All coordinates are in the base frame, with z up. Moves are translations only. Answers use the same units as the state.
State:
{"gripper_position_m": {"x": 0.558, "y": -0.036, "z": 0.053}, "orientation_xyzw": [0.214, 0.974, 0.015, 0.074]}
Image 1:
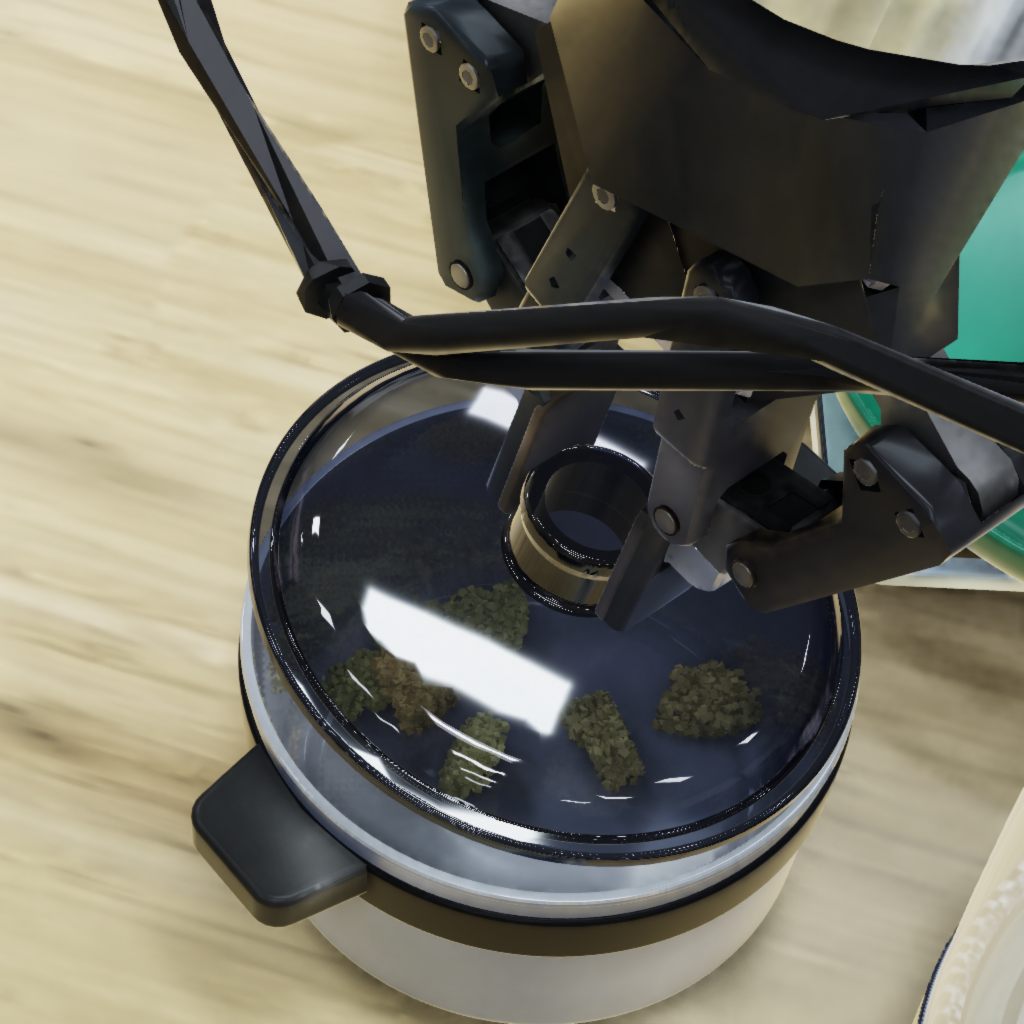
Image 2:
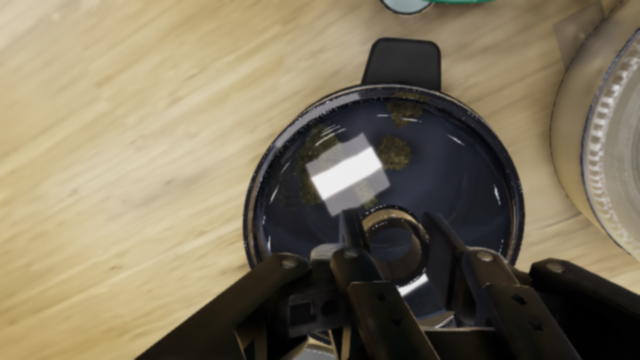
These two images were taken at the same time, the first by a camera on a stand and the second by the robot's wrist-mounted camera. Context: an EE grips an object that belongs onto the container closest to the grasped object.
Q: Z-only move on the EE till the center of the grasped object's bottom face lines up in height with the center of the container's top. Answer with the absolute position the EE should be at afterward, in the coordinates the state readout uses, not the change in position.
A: {"x": 0.558, "y": -0.036, "z": 0.040}

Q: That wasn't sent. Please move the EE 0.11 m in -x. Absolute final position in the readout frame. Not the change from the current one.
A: {"x": 0.448, "y": -0.036, "z": 0.053}
